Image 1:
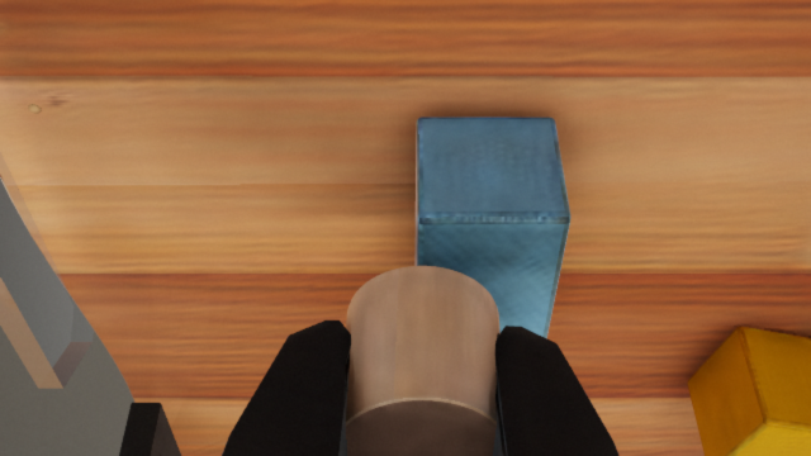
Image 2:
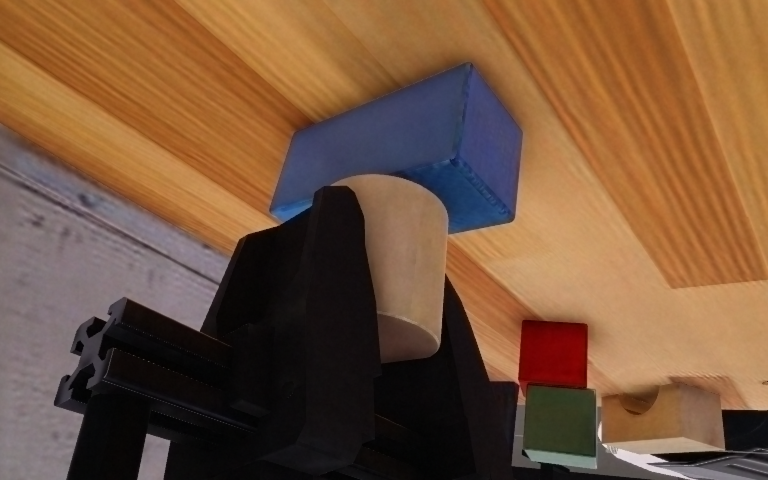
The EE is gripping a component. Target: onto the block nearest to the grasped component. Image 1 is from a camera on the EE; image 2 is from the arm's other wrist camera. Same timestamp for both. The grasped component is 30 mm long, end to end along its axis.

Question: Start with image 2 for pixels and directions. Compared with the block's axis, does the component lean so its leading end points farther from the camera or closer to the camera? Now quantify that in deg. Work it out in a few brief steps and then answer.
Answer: If it were straight, the component would be seen about 60° from end-on
It's seen about 56° from end-on
Its rear end leans 60 - 56 = 4° closer to the camera, so its leading end points farther from the camera
Answer: 4° farther
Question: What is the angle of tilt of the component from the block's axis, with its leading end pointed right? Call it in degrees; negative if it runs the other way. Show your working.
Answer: Leading end at [382, 214]
10 mm back along its center line: [377, 252]
If it were straight, that would be at [374, 254]
The difference has a component of 2.6 px right
At about 4.71 px/mm, that's 2.6 / 4.71 = 0.6 mm
Its rear end leans asin(0.6 / 10) = 3° that way, so its leading end points left
Answer: -3
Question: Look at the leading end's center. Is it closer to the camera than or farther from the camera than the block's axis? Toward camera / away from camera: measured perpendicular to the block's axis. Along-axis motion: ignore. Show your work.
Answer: Image 2: leading end at [382, 214], block at [383, 218]
Image 1: leading end at [422, 316], block at [484, 316]
Let g be the gap along the axis, d the offset away from image 2's camera, and s the offset to the right in image 2
s ≈ -0.3 mm
In image 2 it looks -0.9 mm out along the axis: 0.87 g + 0.49 d = -0.9
In image 1 it looks -11.8 mm across the axis (right is positive): 0.64 d + 0.76 s = -11.8
Solving: g = 9.1 mm, d = -18.1 mm
Answer: Closer
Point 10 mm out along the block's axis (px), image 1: [487, 357]
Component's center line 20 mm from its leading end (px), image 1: [421, 402]
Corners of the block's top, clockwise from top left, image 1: [416, 218], [573, 218], [537, 393], [415, 394]
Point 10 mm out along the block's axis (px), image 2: [375, 252]
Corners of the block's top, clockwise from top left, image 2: [265, 213], [454, 158], [517, 224], [334, 259]
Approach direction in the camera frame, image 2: [0.18, -0.87, 0.46]
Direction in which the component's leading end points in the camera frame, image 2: [0.12, -0.84, 0.53]
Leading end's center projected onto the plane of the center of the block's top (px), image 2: [389, 180]
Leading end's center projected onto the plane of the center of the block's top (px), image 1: [422, 280]
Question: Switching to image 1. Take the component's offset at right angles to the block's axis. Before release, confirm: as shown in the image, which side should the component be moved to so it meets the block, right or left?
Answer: Right
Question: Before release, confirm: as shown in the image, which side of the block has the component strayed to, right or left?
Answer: Left
